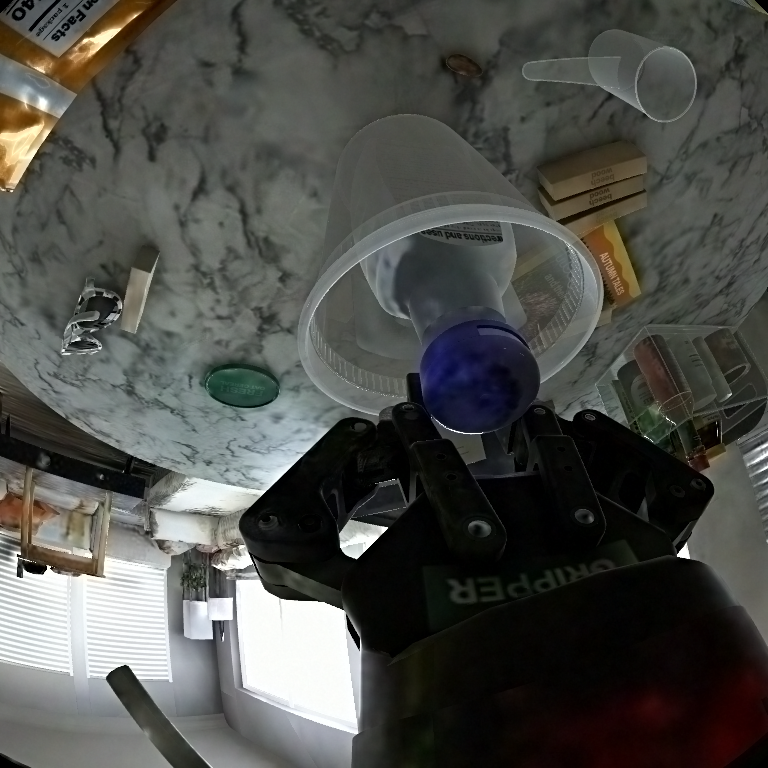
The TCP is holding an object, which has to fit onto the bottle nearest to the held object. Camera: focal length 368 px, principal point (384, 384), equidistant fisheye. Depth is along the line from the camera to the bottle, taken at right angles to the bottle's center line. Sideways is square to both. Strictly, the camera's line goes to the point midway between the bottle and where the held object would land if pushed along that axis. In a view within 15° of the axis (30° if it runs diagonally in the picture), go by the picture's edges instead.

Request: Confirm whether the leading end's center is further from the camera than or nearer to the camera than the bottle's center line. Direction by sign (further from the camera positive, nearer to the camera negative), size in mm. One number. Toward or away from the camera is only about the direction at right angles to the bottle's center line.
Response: 9
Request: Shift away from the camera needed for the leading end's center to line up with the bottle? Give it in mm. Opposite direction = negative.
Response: -9
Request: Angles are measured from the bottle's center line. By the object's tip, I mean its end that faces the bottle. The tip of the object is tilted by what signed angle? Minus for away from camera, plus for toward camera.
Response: -19°
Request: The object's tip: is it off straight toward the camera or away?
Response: Away, by 19°.
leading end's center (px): (475, 367)
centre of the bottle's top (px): (464, 336)
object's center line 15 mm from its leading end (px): (485, 396)
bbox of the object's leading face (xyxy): [419, 318, 529, 409]
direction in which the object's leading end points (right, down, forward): [-0.01, -0.65, 0.76]
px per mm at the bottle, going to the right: 2.9
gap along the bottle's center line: 8 mm
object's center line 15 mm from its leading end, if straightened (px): (486, 405)
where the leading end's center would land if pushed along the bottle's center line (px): (470, 349)
